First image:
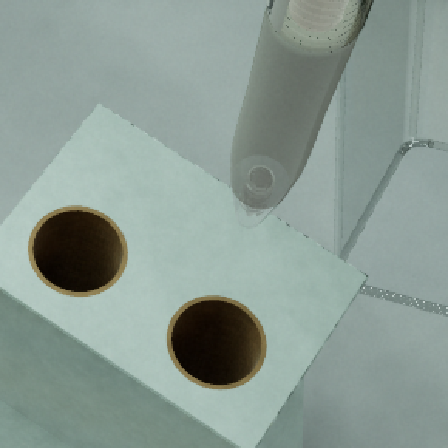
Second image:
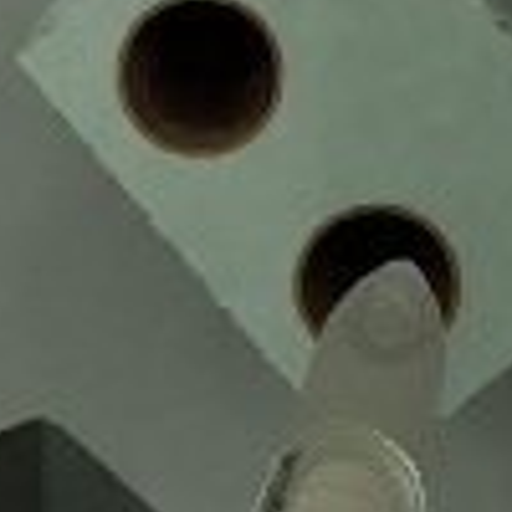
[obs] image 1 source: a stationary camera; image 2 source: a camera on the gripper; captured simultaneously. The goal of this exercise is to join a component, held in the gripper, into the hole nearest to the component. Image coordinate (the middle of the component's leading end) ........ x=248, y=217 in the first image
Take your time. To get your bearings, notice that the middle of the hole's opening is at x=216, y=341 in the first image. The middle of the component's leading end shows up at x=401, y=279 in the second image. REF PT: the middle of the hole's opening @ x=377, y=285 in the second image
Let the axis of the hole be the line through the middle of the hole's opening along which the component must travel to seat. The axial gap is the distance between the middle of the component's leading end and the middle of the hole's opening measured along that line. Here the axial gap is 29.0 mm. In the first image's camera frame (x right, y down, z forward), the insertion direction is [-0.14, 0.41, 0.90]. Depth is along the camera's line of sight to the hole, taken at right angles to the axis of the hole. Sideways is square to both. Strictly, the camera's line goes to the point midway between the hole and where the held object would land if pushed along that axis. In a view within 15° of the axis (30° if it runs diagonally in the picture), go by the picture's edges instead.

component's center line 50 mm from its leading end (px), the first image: x=306, y=41
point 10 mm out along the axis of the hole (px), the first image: x=229, y=316
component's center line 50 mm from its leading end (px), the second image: x=353, y=469
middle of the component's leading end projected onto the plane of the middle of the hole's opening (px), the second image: x=390, y=213
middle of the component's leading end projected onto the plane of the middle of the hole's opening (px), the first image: x=210, y=300

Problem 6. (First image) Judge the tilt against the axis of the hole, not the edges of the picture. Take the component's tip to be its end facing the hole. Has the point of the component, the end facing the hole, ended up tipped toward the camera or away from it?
Away from it

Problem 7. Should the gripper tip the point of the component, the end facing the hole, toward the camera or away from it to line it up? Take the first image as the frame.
Toward the camera

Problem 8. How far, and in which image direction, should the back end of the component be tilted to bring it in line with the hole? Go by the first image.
3° to the right

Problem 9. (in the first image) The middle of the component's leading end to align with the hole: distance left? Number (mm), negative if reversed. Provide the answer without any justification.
-3.7

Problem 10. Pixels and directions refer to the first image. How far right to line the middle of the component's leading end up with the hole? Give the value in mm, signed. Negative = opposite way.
3.7

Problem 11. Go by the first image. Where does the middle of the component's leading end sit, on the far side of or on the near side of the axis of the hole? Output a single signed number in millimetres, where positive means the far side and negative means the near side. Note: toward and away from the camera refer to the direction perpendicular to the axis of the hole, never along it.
6.0

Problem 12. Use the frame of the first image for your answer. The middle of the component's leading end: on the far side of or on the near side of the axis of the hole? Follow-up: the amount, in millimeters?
far side, 6.0 mm

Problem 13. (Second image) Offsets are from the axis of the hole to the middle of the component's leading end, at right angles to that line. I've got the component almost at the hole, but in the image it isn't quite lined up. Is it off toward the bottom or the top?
top
